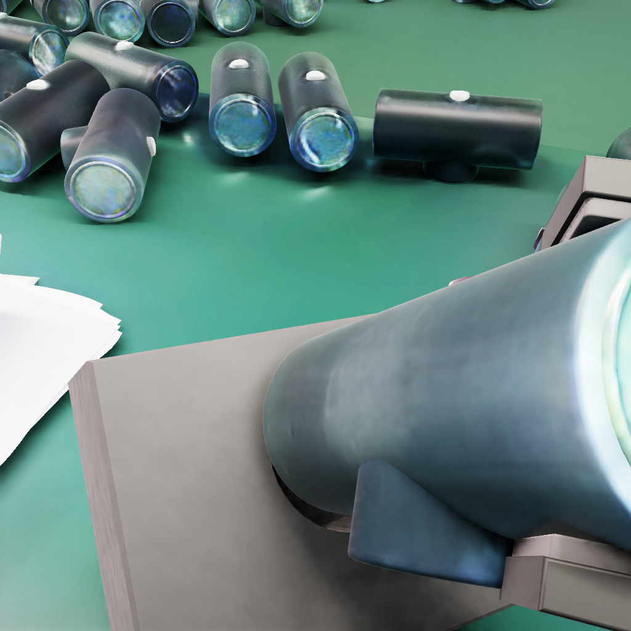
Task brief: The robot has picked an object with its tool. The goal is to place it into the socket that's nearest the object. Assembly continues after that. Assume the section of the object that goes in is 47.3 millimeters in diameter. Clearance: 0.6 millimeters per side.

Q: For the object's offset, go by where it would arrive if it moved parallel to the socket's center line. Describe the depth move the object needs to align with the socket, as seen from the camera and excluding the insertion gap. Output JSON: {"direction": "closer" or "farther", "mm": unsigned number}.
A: {"direction": "farther", "mm": 5.6}
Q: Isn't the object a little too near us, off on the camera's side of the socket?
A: Yes
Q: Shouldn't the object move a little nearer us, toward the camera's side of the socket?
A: No
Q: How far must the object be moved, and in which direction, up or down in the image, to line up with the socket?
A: 5.6 mm down
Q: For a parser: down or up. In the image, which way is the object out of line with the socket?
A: up
